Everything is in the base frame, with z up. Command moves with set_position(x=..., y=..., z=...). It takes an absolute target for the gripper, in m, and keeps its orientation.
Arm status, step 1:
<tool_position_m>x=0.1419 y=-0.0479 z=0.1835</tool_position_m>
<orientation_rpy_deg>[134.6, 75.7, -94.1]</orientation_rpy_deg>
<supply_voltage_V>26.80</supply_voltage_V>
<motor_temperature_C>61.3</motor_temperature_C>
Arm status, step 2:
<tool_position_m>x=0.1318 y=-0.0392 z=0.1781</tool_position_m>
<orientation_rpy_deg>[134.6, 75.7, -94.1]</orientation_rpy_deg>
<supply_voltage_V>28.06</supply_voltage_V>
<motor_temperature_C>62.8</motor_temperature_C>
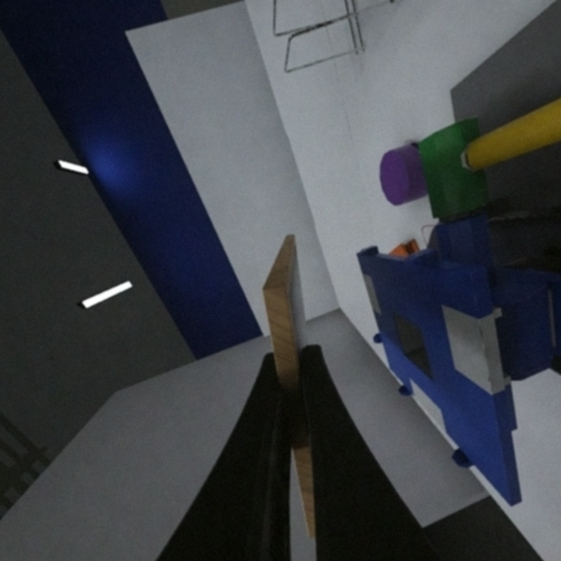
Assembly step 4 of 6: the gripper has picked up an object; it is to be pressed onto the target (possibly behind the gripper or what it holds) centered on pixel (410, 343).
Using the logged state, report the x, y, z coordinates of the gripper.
x=0.1318 y=-0.0392 z=0.1781
